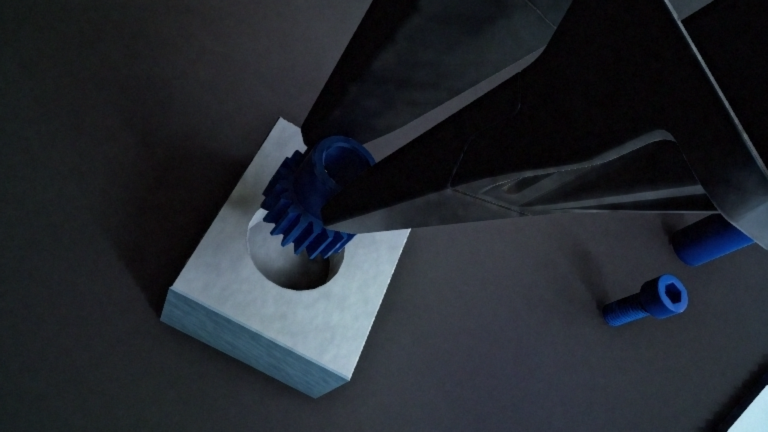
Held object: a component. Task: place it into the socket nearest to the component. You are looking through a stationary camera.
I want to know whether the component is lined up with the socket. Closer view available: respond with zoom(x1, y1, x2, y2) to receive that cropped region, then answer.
zoom(190, 120, 410, 340)
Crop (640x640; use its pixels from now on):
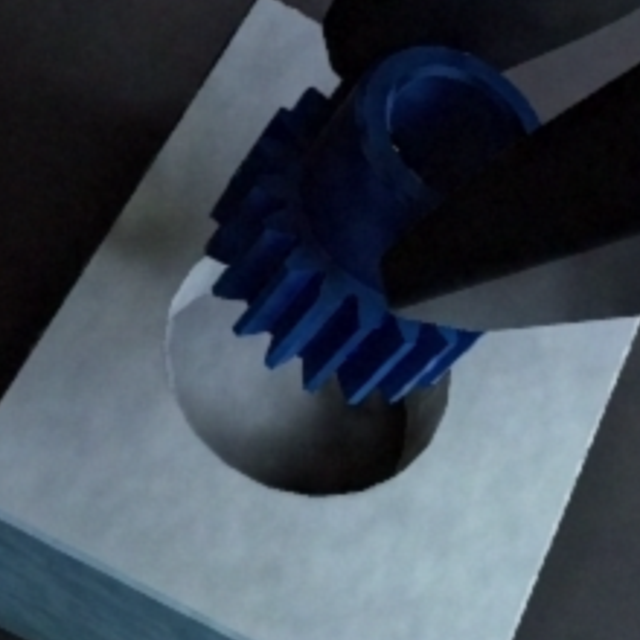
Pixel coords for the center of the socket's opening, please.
(312, 356)
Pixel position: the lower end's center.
(342, 273)
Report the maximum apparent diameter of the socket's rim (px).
295
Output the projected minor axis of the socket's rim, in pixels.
261
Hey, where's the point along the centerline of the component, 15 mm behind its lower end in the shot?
(427, 176)
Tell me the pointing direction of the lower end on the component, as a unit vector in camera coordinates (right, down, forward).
[-0.50, 0.46, 0.74]
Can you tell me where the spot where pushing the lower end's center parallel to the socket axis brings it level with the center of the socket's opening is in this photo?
(293, 344)
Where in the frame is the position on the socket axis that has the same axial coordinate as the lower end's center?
(362, 286)
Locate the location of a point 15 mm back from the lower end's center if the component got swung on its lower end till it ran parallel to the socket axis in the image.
(402, 185)
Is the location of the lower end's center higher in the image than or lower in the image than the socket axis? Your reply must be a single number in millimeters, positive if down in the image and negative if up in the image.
-0.8
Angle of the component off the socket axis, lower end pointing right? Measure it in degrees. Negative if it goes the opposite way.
-7.1
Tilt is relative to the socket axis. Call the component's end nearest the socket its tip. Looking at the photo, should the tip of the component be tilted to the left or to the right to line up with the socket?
To the right.
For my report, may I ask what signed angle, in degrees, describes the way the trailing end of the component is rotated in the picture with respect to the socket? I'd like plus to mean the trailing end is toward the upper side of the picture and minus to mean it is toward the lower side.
+4.9°
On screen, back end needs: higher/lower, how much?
Lower, 4.9°
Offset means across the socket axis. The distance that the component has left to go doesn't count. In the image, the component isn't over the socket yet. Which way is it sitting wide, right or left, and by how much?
Left, 1.7 mm
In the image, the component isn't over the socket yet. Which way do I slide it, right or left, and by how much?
Right, 1.7 mm
